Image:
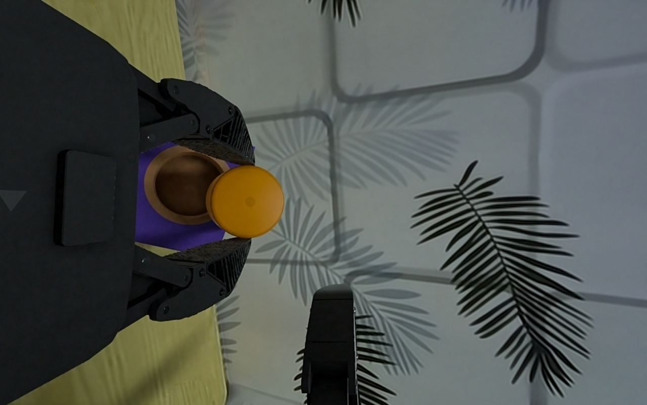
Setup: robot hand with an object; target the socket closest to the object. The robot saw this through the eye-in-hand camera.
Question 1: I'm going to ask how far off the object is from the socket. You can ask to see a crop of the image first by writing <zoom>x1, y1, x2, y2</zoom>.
<zoom>110, 100, 370, 360</zoom>
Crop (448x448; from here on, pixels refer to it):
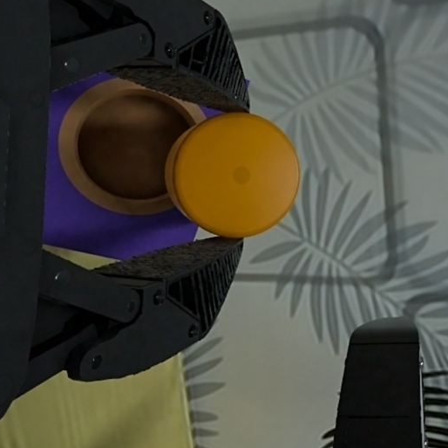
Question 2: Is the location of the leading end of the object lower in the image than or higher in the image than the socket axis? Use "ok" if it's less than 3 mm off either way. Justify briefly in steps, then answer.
Leading end at (223, 173), socket at (142, 146)
Gap along the axis ≈ 19.5 mm
Pushed straight in, it lands at (215, 173)
Its miss has a component of 26.7 px down in the image
Scale that way ≈ 1.93 px/mm
Offset = 26.7 / 1.93 = 13.8 mm
So: Lower
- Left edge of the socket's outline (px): (74, 144)
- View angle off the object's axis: 12°
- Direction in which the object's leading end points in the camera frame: [-0.50, -0.02, 0.87]
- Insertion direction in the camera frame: [-0.50, -0.02, 0.87]
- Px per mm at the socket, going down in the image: 2.0
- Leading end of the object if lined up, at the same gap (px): (144, 144)
